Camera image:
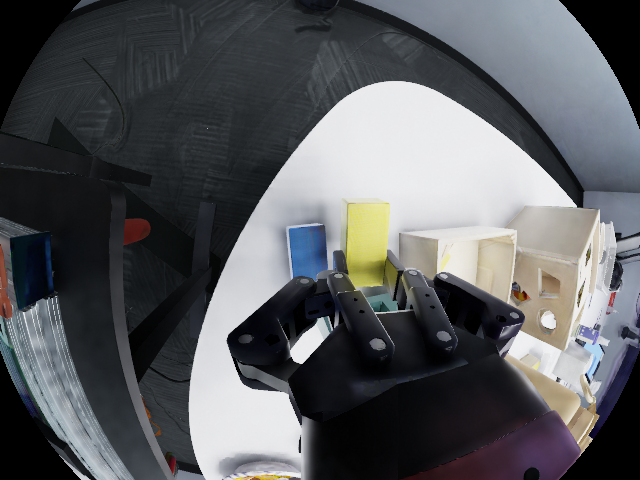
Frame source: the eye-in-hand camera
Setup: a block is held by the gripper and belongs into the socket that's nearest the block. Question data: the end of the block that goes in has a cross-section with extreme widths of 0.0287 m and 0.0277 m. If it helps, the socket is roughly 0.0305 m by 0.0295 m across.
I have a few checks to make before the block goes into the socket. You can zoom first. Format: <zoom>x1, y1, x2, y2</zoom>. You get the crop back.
<zoom>260, 170, 450, 360</zoom>
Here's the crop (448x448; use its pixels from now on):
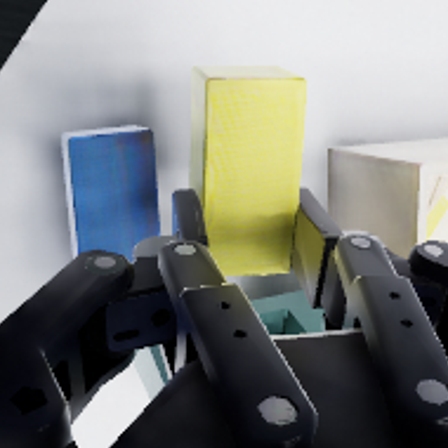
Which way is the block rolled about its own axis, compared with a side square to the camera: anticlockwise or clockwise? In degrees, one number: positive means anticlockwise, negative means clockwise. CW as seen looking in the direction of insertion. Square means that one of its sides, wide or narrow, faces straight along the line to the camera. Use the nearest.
14
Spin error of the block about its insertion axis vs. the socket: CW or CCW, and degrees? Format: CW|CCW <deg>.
CW 10
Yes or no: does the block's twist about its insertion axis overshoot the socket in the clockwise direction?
Yes
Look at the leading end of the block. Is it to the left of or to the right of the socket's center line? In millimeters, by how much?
13 mm left
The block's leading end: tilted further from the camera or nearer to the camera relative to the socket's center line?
nearer
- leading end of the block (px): [236, 256]
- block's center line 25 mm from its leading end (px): [240, 183]
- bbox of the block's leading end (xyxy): [187, 236, 291, 279]
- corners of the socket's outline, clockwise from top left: [211, 323], [287, 307], [325, 355], [241, 376]
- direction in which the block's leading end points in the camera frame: [0.01, 0.96, 0.30]
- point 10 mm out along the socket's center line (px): [269, 316]
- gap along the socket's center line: 31 mm
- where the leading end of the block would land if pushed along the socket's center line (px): [231, 331]
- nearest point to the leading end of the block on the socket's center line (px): [275, 264]
